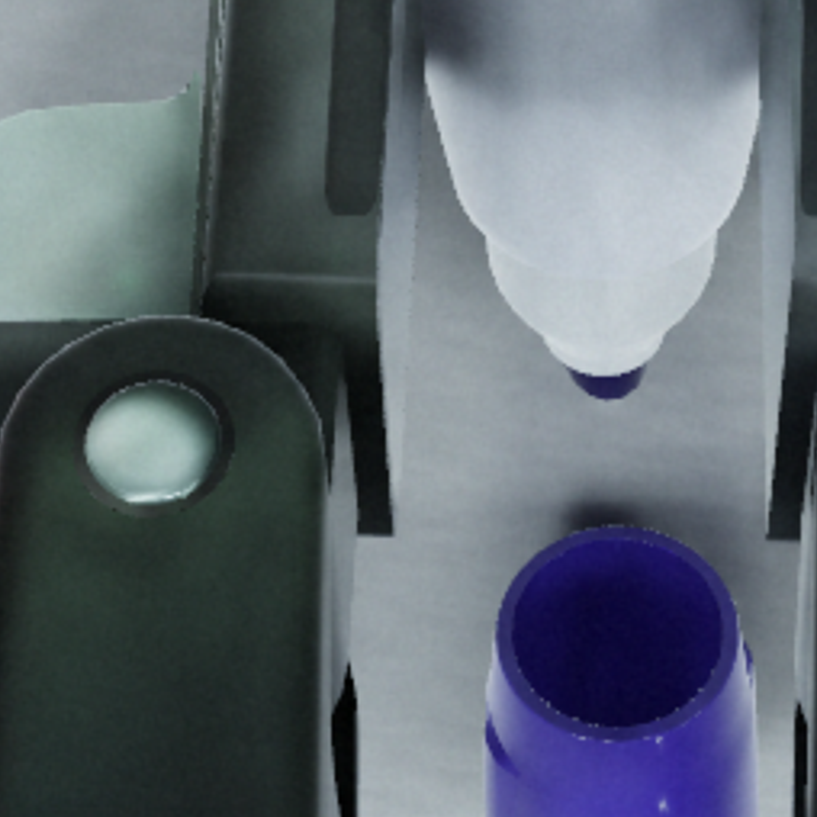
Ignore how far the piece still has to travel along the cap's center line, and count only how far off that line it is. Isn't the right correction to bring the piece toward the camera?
Yes
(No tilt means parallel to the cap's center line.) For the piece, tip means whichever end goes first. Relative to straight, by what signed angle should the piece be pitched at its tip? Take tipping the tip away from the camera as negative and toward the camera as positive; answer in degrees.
+4.3°
